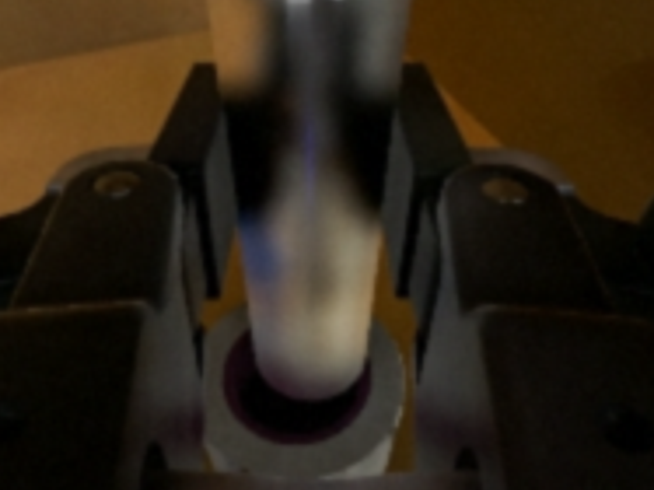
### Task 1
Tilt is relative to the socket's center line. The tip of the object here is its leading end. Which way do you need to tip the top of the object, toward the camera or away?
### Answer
toward

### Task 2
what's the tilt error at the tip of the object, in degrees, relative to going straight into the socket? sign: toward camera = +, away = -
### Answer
+4°

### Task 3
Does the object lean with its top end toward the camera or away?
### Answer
away

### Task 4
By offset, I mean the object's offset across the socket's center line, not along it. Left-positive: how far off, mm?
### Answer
-3.3 mm

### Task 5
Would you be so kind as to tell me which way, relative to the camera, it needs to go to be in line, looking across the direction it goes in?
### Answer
Toward the camera

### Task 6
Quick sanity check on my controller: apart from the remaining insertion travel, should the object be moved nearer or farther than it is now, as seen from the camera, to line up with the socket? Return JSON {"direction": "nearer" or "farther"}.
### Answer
{"direction": "nearer"}
